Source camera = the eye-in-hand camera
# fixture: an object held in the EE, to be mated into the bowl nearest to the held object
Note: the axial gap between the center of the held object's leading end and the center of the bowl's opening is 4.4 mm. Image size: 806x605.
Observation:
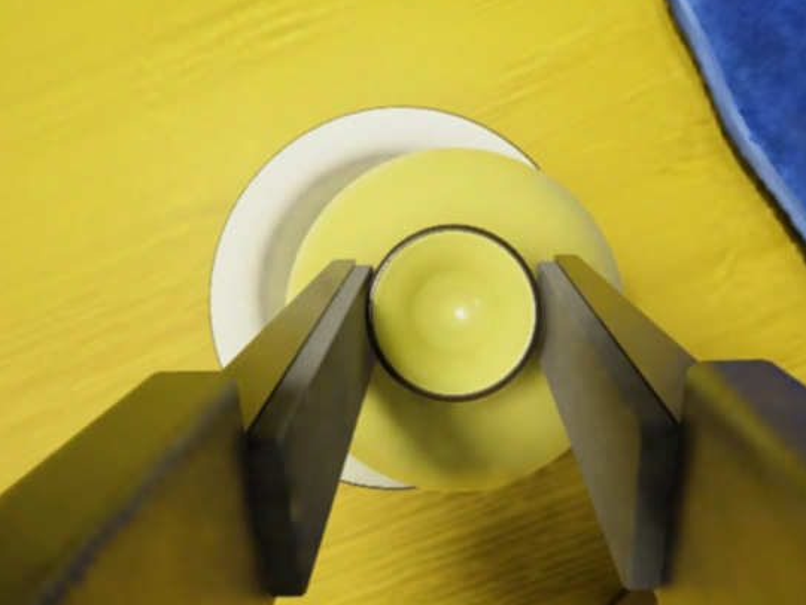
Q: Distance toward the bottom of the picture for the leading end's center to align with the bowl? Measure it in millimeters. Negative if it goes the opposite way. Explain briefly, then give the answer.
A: Leading end at [454, 311], bowl at [393, 288]
Gap along the axis ≈ 4.4 mm
Pushed straight in, it lands at [455, 311]
Its miss has a component of 23.3 px toward the bottom of the picture
Scale that way ≈ 4.27 px/mm
Offset = 23.3 / 4.27 = 5.5 mm
Final answer: -5.5
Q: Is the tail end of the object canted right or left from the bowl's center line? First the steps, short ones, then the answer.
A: Leading end at [454, 311]
30 mm back along its center line: [453, 311]
If it were straight, that would be at [441, 311]
The difference has a component of 11.8 px right
At about 6.14 px/mm, that's 11.8 / 6.14 = 1.9 mm
Its tail end leans asin(1.9 / 30) = 4° that way, so its leading end points left
Final answer: right
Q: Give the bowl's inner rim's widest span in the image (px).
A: 367
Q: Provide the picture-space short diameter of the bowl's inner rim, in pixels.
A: 353
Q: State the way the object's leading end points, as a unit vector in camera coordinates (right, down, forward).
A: [0.01, 0.13, 0.99]
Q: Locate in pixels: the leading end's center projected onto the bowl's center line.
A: [389, 287]
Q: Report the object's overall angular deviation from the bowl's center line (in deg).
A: 4
